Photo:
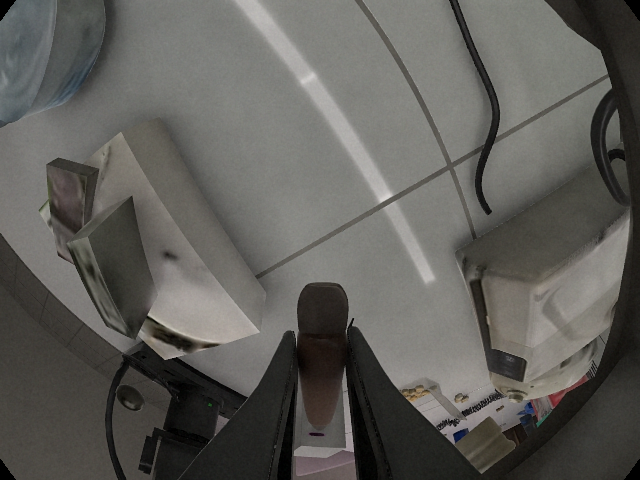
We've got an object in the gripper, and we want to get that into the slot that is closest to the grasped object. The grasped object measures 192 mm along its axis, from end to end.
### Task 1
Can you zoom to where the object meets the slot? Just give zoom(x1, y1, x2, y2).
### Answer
zoom(280, 380, 380, 480)
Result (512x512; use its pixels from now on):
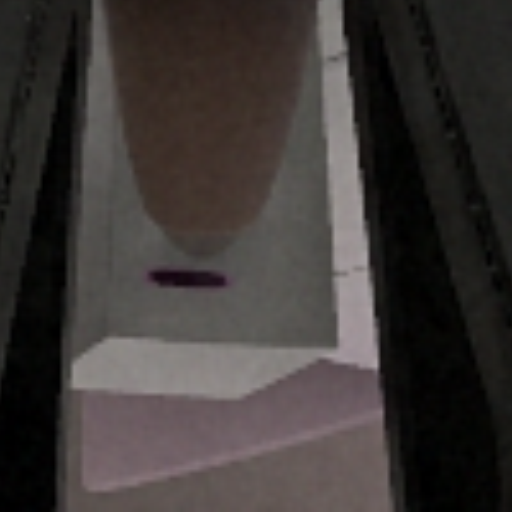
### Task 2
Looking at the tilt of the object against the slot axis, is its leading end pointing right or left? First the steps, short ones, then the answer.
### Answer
Leading end at (202, 257)
50 mm back along its center line: (204, 193)
If it were straight, that would be at (311, 166)
The difference has a component of 102.5 px left
At about 6.97 px/mm, that's 102.5 / 6.97 = 14.7 mm
Its back end leans asin(14.7 / 50) = 17° that way, so its leading end points right
So: right
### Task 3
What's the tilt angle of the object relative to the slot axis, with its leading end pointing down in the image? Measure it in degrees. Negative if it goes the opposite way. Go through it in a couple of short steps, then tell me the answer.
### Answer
Leading end at (202, 257)
50 mm back along its center line: (204, 193)
If it were straight, that would be at (311, 166)
The difference has a component of 29.3 px down in the image
At about 6.48 px/mm, that's 29.3 / 6.48 = 4.5 mm
Its back end leans asin(4.5 / 50) = 5° that way, so its leading end points up in the image
So: -5
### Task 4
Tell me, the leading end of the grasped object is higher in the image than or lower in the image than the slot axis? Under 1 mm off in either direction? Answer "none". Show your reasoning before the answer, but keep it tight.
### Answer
Leading end at (202, 257), slot at (188, 278)
Gap along the axis ≈ 5.1 mm
Pushed straight in, it lands at (193, 264)
Its miss has a component of 14.9 px up in the image
Scale that way ≈ 5.26 px/mm
Offset = 14.9 / 5.26 = 2.8 mm
So: higher
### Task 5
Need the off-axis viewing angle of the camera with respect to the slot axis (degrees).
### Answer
22 deg
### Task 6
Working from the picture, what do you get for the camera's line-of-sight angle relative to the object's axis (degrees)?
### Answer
11 deg
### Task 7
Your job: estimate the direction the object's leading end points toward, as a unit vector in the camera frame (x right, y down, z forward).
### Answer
[-0.01, 0.78, 0.62]
